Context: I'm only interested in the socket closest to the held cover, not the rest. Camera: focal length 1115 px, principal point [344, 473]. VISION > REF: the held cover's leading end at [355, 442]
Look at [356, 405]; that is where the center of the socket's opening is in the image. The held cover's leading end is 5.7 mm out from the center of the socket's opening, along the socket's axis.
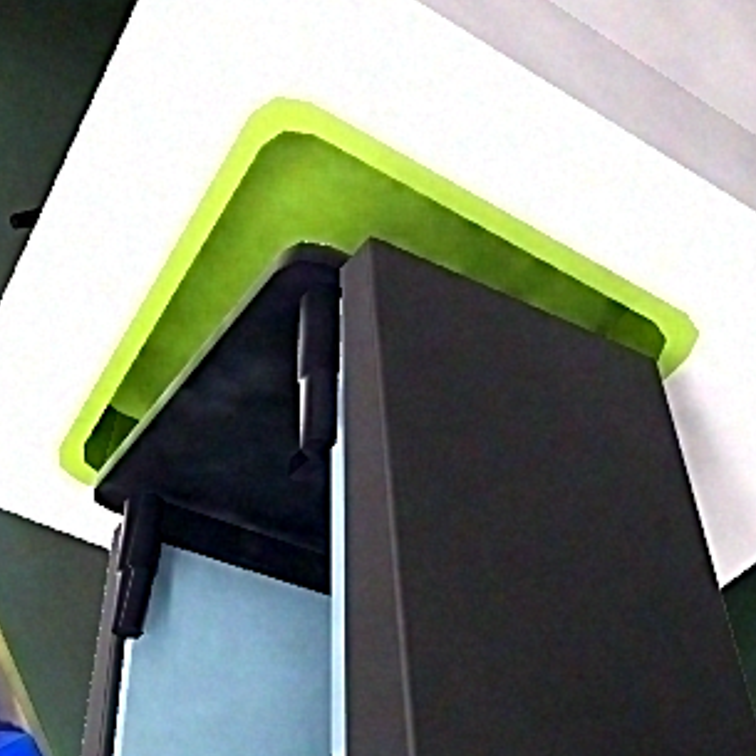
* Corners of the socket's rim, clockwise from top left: [280, 114], [682, 337], [407, 599], [72, 464]
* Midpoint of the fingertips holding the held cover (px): [356, 462]
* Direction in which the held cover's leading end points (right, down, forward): [0.03, -0.83, 0.56]
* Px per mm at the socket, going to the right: 9.6
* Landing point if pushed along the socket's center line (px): [357, 404]
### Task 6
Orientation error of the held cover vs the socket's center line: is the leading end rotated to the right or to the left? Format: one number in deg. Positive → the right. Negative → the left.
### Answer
-1
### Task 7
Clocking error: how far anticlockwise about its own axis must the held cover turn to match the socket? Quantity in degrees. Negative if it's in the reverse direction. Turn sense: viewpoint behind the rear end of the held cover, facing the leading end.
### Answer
2
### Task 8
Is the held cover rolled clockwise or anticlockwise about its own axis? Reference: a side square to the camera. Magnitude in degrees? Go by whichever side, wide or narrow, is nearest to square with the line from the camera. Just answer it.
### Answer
32 degrees clockwise
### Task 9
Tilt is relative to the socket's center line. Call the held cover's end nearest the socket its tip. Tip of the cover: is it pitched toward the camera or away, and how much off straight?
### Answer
Toward, 10°
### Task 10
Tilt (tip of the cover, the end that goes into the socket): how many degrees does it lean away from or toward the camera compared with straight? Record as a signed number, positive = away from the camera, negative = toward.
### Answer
-10°
